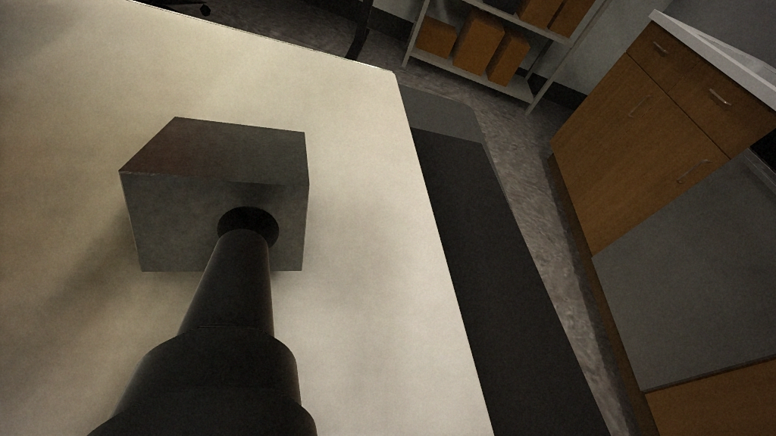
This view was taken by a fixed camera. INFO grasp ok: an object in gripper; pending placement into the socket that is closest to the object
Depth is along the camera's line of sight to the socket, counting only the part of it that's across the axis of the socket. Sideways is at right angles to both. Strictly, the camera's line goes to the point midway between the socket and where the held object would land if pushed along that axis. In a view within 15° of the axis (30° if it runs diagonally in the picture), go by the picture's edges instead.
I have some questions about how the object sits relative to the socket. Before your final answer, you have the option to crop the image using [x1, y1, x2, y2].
[60, 110, 370, 420]
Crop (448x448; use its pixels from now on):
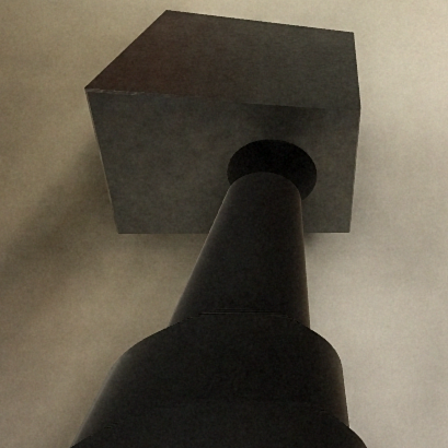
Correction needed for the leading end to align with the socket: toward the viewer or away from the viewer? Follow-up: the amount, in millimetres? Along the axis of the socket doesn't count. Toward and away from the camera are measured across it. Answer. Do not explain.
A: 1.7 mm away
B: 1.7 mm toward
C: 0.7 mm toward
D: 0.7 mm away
A
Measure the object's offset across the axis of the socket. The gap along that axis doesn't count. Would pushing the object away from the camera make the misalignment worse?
No
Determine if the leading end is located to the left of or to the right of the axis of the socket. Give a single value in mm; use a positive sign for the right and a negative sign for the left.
-0.6
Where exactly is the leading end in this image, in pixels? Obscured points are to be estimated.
[264, 200]
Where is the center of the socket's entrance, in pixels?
[273, 175]
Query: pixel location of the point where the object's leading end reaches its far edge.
[259, 227]
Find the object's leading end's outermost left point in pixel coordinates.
[225, 195]
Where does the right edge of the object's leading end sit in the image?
[301, 204]
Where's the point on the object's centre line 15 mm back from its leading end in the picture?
[251, 275]
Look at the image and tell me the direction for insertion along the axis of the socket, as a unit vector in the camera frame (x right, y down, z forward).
[-0.24, -0.53, 0.81]
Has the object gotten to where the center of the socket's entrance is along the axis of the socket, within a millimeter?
no
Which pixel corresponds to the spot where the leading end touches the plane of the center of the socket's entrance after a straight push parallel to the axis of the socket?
[271, 166]
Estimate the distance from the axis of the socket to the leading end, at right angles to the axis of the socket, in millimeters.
1.8 mm
